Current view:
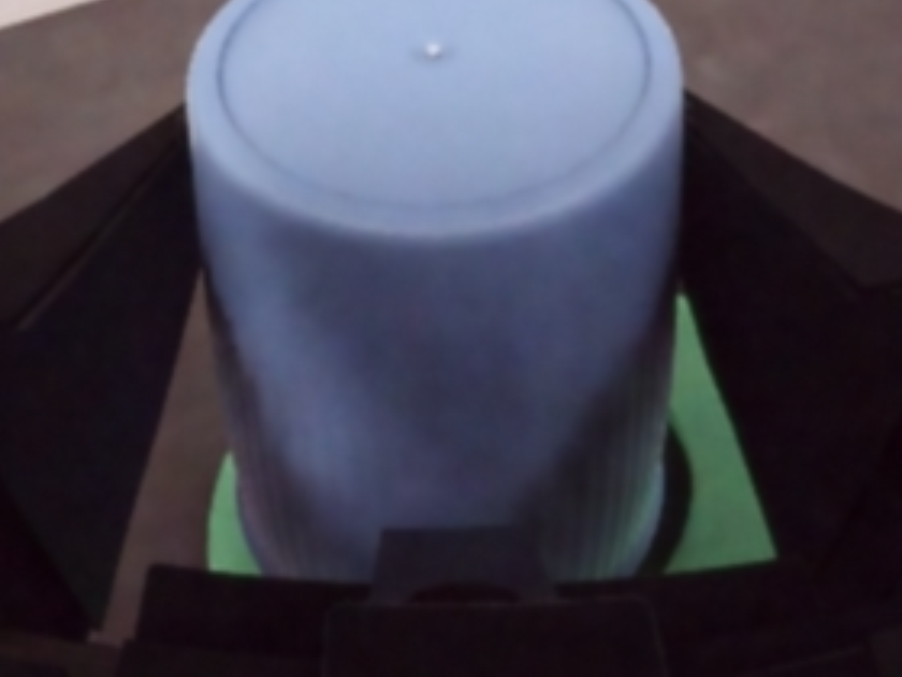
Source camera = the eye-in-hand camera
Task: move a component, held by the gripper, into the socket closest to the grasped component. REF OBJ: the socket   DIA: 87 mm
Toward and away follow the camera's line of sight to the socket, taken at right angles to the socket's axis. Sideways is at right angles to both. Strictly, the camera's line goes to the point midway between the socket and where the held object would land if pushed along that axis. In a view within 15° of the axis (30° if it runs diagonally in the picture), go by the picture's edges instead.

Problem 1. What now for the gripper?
Tilt the component's tail end 11° left and 6° to the far side, pivoting on its leading end. Shift the component 6.2 mm right and 4.2 mm to the far side. Then slide it straight in.
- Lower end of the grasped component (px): (449, 471)
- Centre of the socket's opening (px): (490, 487)
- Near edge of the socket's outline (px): (579, 645)
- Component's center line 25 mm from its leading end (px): (446, 412)
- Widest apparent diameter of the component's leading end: 425 px
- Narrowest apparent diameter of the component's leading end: 355 px
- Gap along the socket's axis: 21.2 mm
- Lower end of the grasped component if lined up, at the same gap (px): (469, 443)
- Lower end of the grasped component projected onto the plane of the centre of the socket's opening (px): (472, 513)
